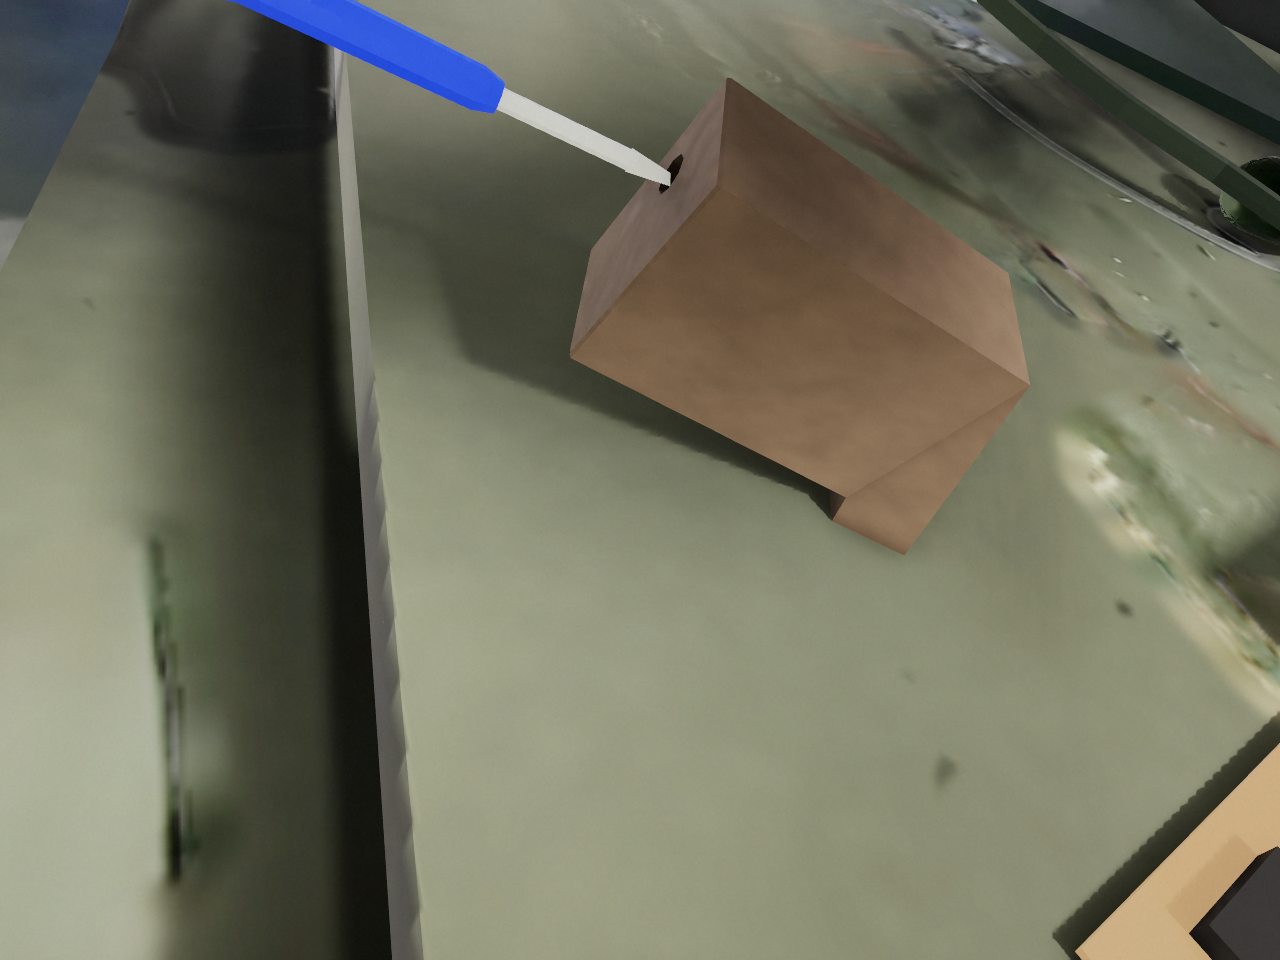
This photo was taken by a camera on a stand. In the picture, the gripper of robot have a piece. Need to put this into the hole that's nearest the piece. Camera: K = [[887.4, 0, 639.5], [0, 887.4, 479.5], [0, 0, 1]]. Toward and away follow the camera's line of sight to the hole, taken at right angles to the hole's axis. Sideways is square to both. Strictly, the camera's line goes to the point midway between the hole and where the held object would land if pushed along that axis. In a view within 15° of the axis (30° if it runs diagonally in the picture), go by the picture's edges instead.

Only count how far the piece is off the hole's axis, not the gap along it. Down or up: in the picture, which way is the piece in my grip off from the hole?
down
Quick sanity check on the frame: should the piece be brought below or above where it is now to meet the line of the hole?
Above
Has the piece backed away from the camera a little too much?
No
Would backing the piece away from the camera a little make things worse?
No
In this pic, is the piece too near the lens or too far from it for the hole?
Too near
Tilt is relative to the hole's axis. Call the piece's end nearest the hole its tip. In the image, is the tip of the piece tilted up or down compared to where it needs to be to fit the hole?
up
